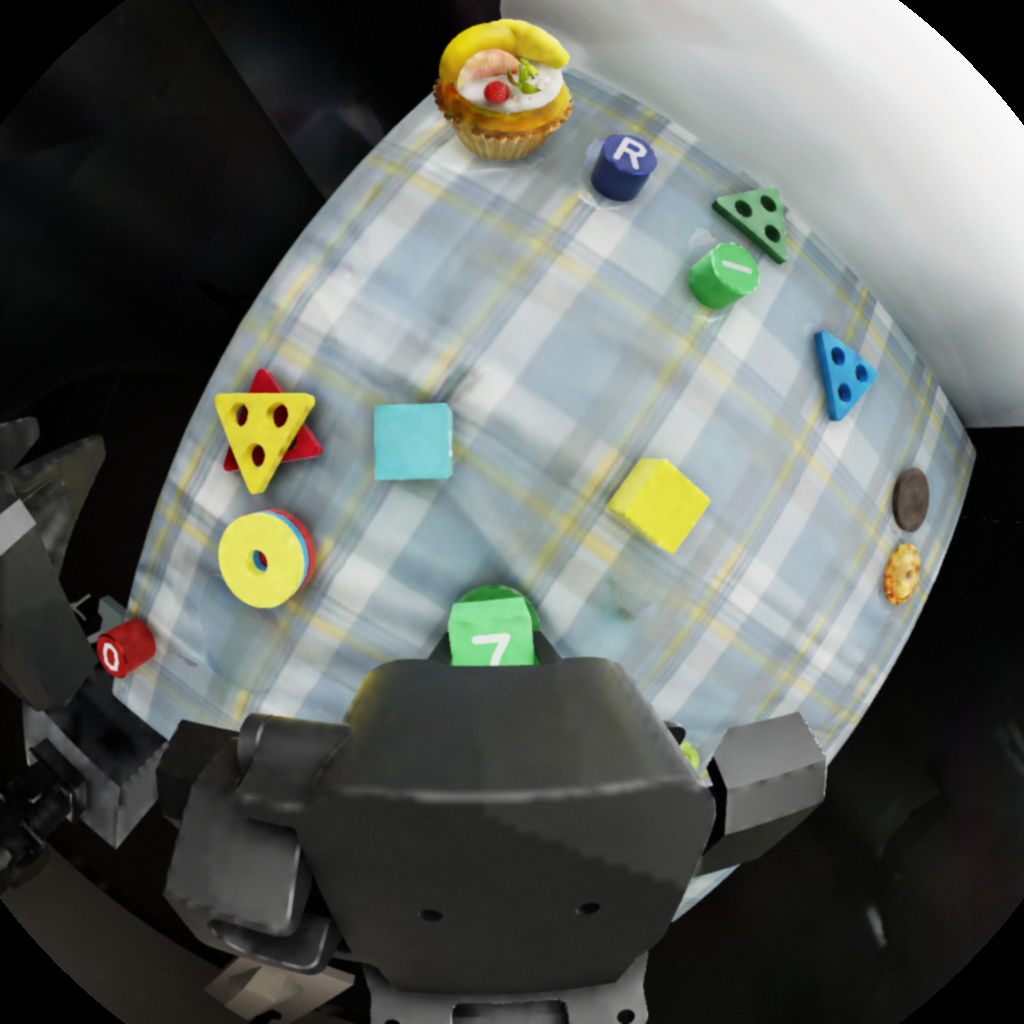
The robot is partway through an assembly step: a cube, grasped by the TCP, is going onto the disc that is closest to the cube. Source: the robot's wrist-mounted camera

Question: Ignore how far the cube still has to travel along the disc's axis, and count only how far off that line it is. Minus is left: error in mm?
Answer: -1 mm
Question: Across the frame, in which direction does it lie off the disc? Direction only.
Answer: left
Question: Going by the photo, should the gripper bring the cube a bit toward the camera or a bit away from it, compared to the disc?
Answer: A bit away from the camera, 8 mm.
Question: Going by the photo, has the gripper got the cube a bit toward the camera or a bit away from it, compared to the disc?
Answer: A bit toward the camera, 8 mm.
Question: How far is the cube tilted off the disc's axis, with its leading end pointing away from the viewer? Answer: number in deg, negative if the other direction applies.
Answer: 5
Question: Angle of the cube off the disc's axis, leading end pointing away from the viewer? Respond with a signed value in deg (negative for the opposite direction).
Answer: 5
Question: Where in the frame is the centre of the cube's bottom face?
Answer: (491, 633)
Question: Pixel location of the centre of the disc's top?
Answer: (494, 632)
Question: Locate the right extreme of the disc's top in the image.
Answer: (540, 629)
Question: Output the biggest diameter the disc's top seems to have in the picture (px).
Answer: 92 px
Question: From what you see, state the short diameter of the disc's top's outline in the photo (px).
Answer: 84 px
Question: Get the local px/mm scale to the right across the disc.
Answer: 2.1
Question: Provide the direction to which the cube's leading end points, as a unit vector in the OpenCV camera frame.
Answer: [-0.06, -0.04, 1.00]
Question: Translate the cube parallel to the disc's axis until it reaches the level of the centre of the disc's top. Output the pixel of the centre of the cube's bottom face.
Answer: (490, 617)
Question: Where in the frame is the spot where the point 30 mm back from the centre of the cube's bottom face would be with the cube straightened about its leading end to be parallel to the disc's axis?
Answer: (493, 664)
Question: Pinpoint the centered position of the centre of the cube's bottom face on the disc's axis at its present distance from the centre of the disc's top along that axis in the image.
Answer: (495, 650)
